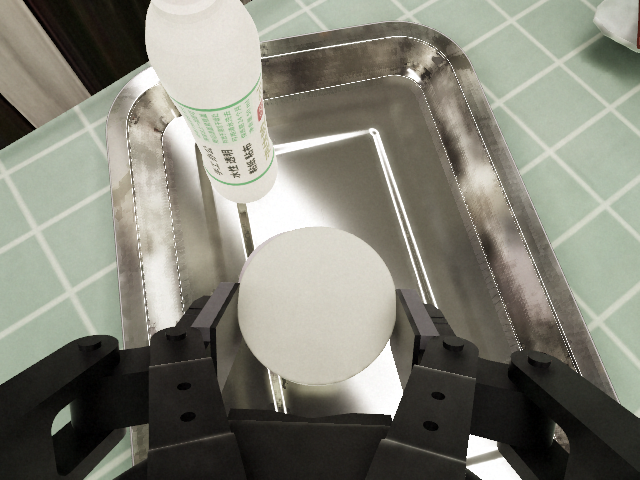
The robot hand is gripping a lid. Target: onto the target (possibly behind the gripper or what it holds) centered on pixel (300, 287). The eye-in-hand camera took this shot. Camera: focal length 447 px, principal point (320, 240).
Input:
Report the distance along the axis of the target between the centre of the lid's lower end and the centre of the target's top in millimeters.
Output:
Unclear from nearly end-on: about 0 to 4 mm. A look from the side would settle it.
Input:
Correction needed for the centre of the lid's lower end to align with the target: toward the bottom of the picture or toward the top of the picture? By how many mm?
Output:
Up, 7.3 mm
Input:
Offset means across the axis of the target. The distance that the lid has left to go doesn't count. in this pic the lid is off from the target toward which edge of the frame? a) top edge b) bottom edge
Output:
b
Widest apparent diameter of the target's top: 126 px
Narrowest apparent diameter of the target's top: 122 px
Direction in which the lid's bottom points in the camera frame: [0.00, 0.33, 0.94]
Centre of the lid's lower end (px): (317, 307)
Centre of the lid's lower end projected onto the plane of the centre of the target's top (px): (317, 307)
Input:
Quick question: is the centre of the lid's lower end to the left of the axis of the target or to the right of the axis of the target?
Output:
Right
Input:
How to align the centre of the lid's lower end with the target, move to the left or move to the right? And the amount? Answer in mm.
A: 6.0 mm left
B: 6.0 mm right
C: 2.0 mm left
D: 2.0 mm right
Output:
A
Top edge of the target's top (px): (301, 229)
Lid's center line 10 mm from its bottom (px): (316, 301)
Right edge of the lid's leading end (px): (392, 307)
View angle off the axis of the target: 14°
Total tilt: 1°
